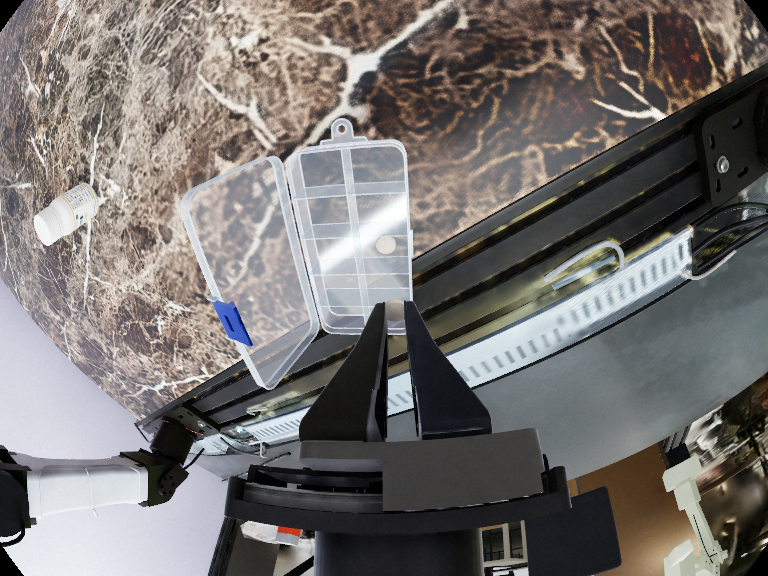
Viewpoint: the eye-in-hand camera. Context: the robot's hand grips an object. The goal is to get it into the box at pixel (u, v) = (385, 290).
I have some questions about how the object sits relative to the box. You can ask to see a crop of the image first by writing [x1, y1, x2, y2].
[330, 200, 480, 350]
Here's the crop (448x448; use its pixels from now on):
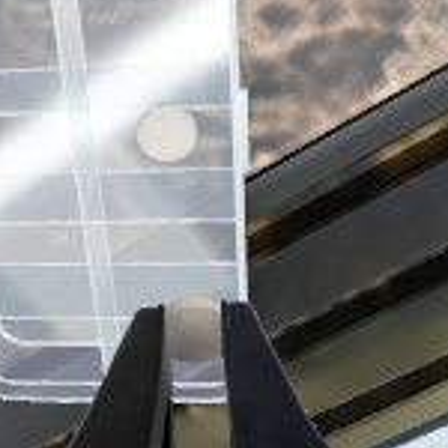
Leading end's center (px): (194, 320)
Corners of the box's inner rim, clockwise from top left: (85, 223), (236, 221), (239, 316), (99, 317)
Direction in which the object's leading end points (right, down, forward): [0.00, -0.59, 0.81]
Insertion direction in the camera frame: [0.09, -0.59, 0.80]
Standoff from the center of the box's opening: 0.036 m
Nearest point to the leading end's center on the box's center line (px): (147, 395)
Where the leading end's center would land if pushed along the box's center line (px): (205, 200)
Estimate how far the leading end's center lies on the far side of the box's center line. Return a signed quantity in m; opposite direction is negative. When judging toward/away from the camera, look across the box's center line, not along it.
-0.018
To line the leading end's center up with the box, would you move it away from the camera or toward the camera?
Away
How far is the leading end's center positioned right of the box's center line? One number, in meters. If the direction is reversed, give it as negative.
0.006
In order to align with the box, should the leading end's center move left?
Yes
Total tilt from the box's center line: 5 degrees
